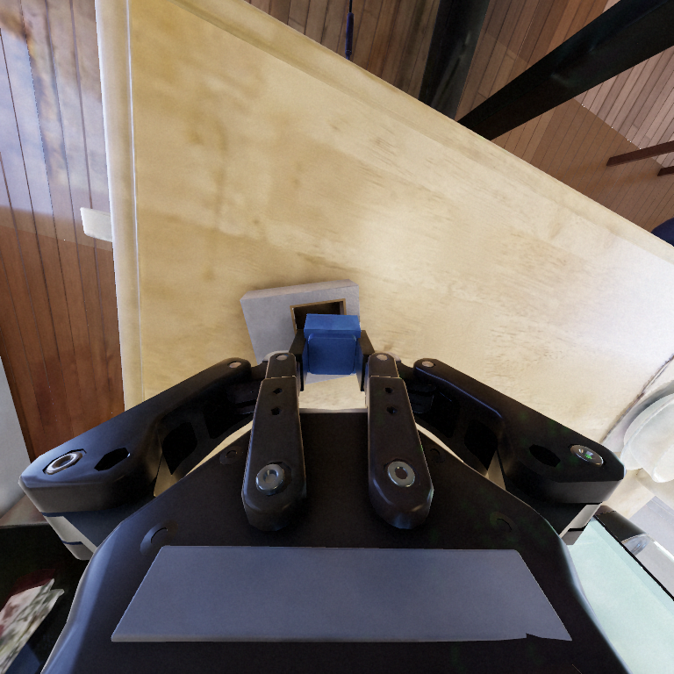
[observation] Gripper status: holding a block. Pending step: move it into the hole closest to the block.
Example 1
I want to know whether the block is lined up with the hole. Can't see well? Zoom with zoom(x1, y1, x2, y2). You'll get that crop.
zoom(250, 250, 390, 390)
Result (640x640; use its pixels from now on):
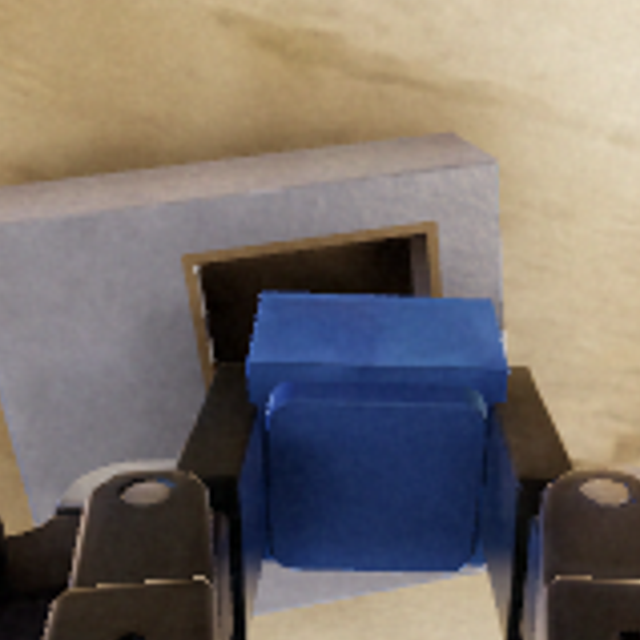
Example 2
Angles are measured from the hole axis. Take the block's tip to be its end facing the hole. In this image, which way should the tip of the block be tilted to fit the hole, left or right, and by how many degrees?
Left, 12 degrees
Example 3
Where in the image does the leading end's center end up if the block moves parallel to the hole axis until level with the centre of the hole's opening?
[366, 376]
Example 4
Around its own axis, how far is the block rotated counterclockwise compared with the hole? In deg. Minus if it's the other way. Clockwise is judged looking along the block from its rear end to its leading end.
-7
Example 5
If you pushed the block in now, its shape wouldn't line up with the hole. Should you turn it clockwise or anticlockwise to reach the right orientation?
Turn it anticlockwise.
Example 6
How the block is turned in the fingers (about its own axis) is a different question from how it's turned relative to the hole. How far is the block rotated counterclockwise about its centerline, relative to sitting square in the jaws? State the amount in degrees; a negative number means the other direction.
-2
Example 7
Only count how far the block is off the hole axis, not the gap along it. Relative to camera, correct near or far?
Near
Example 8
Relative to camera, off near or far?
Far
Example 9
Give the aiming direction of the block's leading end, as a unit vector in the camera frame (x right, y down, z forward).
[-0.02, -0.53, 0.85]
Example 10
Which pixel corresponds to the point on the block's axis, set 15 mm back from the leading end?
[374, 452]
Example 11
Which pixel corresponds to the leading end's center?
[374, 393]
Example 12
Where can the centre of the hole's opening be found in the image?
[326, 356]
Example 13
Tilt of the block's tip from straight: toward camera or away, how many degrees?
Toward, 5°
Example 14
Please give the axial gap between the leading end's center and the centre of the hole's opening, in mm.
7 mm
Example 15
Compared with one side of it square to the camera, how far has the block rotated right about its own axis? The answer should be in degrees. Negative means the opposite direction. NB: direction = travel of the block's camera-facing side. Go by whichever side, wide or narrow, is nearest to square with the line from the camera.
2
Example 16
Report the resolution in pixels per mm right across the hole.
6.7
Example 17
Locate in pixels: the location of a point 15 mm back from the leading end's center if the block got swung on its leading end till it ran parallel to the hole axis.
[393, 437]
